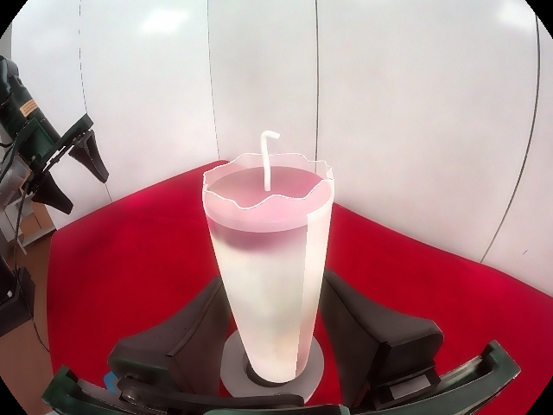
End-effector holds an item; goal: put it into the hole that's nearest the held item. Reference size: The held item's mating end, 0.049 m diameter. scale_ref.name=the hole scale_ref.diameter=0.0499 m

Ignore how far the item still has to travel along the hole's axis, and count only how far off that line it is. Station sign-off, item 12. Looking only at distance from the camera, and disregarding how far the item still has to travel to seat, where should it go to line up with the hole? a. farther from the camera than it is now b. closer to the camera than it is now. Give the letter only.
b
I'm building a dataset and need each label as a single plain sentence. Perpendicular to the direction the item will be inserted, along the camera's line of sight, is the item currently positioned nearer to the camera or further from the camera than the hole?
It is positioned further from the camera.
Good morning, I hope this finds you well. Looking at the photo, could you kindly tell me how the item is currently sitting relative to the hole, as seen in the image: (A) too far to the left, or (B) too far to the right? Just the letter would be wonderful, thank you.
B
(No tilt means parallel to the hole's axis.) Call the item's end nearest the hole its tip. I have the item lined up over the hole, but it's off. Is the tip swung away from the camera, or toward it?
Toward the camera.
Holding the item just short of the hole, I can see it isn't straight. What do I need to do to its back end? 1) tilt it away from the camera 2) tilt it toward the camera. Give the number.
2
